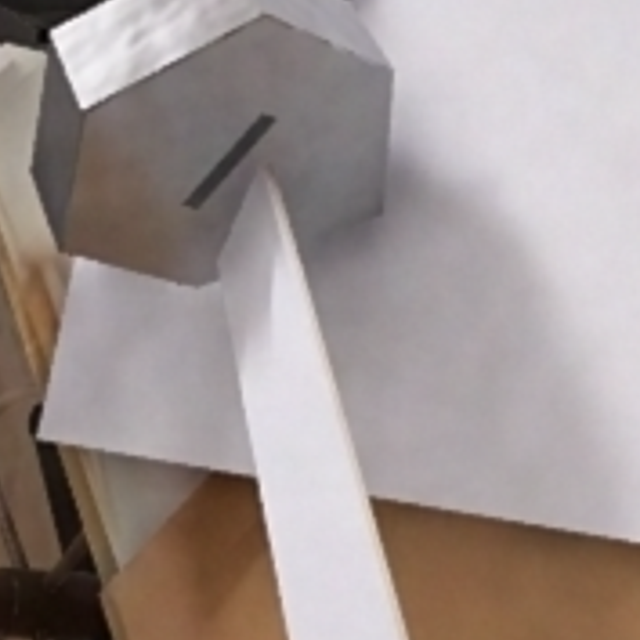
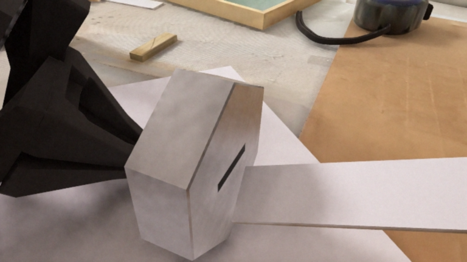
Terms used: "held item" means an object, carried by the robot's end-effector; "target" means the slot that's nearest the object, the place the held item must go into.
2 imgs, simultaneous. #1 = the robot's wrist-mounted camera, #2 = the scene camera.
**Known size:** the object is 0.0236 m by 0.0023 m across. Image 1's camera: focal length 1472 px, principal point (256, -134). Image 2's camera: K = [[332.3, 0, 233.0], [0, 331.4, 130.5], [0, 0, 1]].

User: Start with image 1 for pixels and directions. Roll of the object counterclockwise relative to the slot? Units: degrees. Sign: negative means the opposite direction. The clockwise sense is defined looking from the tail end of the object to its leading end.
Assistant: 15
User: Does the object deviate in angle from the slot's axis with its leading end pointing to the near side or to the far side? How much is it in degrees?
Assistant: 21 degrees to the far side
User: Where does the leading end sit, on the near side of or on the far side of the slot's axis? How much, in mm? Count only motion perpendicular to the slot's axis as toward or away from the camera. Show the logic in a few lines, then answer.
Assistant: Image 1: leading end at (244, 214), slot at (229, 162)
Image 2: leading end at (239, 193), slot at (232, 166)
Let g be the gap along the axis, d the offset away from image 1's camera, and s the offset to the right in image 1
s ≈ -1.9 mm
In image 1 it looks 10.2 mm out along the axis: 0.78 g + 0.63 d = 10.2
In image 2 it looks 8.9 mm across the axis (down is positive): 0.97 d - 0.26 s = 8.9
Solving: g = 6.1 mm, d = 8.7 mm
So: 8.7 mm to the far side
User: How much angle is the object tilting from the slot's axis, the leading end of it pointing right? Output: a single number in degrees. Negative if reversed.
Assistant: 7
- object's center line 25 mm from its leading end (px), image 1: (262, 289)
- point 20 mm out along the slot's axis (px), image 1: (267, 238)
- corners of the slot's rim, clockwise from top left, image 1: (262, 112), (278, 118), (197, 209), (181, 204)
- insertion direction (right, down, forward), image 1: [-0.37, -0.56, 0.74]
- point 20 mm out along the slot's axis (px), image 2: (281, 182)
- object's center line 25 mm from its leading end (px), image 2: (304, 193)
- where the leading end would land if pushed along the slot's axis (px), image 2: (225, 188)
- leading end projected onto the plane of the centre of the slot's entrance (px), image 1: (233, 191)
